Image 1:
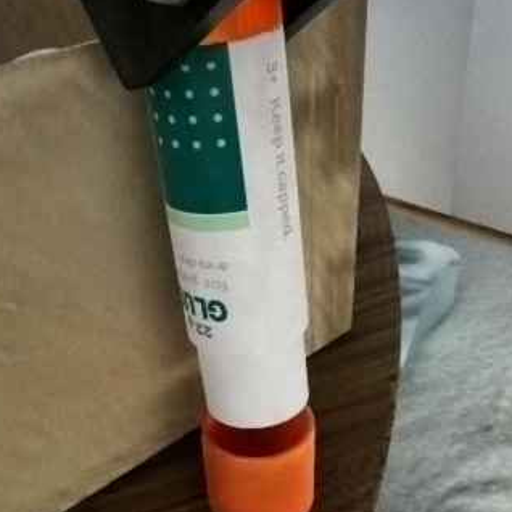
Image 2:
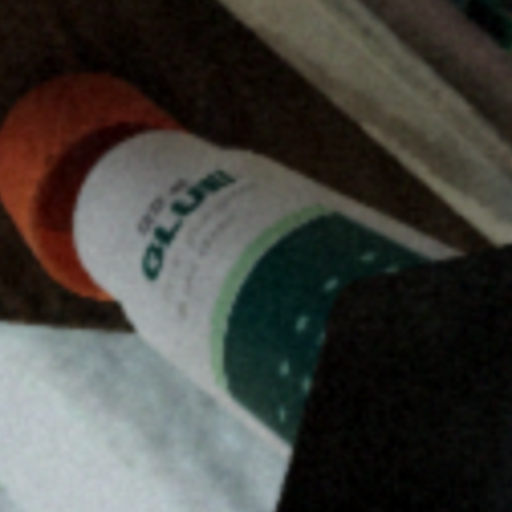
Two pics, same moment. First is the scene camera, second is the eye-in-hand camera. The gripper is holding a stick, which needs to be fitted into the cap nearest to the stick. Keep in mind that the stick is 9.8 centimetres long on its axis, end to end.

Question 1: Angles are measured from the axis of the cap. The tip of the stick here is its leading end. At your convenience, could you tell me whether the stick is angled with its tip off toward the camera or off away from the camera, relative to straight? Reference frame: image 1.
Toward
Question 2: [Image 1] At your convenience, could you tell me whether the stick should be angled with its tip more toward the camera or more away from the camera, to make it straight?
Away
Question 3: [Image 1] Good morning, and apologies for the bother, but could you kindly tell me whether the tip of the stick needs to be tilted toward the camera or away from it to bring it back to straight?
Away
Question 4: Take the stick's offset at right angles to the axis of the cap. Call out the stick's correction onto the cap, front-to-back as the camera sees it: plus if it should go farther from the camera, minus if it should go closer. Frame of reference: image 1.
-3.1 mm
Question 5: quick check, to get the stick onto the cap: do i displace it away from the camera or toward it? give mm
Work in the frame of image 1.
toward the camera, 3.1 mm
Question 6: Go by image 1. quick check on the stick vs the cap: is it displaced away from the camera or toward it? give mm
away from the camera, 3.1 mm
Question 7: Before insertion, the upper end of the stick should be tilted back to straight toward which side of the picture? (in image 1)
Right
